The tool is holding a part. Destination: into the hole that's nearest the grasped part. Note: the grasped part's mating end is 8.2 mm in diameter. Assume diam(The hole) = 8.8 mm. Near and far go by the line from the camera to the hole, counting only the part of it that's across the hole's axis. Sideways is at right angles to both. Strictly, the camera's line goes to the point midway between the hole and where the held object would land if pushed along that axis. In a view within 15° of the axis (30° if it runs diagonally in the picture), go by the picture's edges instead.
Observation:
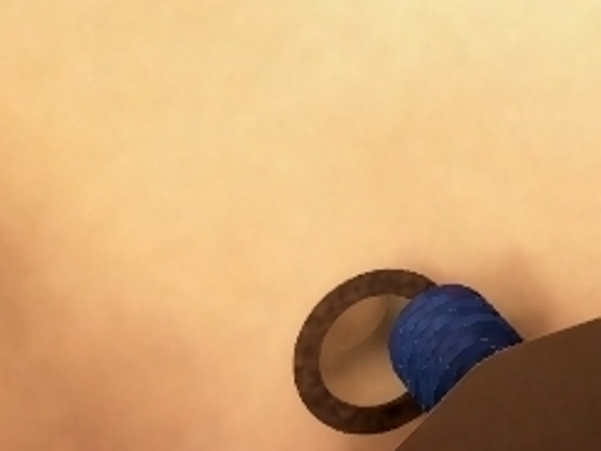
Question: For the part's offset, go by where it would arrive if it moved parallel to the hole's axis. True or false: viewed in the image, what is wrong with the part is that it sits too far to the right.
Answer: True

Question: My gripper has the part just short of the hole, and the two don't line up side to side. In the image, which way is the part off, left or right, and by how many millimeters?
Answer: Right, 4.1 mm
